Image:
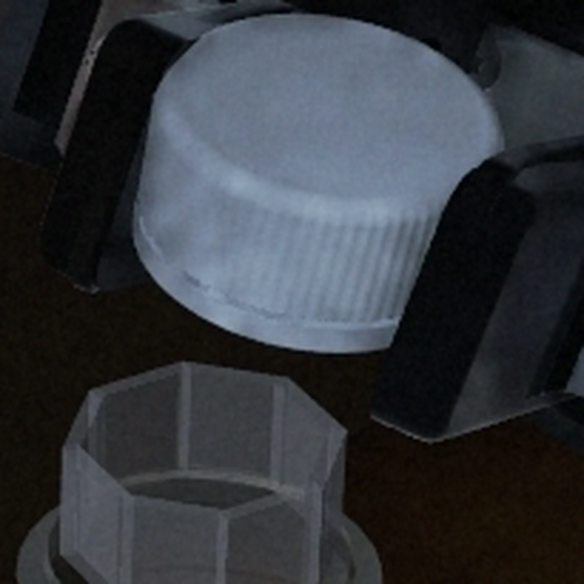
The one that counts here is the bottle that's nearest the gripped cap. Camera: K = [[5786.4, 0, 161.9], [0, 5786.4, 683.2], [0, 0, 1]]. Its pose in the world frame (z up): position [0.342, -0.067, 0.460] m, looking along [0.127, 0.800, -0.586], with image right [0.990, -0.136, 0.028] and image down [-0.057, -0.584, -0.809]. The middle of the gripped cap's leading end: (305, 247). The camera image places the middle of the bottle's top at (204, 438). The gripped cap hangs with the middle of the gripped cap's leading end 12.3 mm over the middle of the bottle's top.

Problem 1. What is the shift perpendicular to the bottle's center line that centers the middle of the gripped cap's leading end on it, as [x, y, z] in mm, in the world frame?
[-9.1, -8.7, 0.0]
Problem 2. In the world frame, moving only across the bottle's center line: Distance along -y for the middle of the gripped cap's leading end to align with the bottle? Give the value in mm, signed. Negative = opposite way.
9
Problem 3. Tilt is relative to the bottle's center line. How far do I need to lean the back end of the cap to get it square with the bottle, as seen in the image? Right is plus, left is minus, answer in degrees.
-7°
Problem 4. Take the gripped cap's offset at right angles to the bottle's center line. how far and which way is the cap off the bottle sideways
7 mm right
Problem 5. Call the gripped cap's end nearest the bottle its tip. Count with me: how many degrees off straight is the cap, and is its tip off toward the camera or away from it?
4 degrees, away from the camera.
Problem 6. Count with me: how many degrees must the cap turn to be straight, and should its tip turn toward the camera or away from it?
4 degrees, toward the camera.
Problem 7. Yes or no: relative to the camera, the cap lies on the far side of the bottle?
Yes
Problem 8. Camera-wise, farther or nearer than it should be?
Farther
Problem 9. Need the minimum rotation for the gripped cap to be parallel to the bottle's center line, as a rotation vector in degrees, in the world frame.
[-5, -6, 0]
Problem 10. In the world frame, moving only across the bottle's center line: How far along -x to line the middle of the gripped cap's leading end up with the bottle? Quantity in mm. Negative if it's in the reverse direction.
9
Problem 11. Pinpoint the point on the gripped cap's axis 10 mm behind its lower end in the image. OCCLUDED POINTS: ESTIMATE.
(324, 147)
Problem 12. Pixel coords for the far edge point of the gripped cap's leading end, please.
(310, 148)
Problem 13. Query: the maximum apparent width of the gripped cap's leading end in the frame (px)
350 px
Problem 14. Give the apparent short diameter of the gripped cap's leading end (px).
201 px
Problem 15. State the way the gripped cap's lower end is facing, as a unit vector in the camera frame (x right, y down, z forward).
[-0.14, 0.76, 0.64]
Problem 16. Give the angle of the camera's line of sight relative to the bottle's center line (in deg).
57°
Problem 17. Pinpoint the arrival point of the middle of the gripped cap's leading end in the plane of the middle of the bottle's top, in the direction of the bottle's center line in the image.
(298, 374)
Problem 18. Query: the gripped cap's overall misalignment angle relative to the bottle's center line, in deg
8°
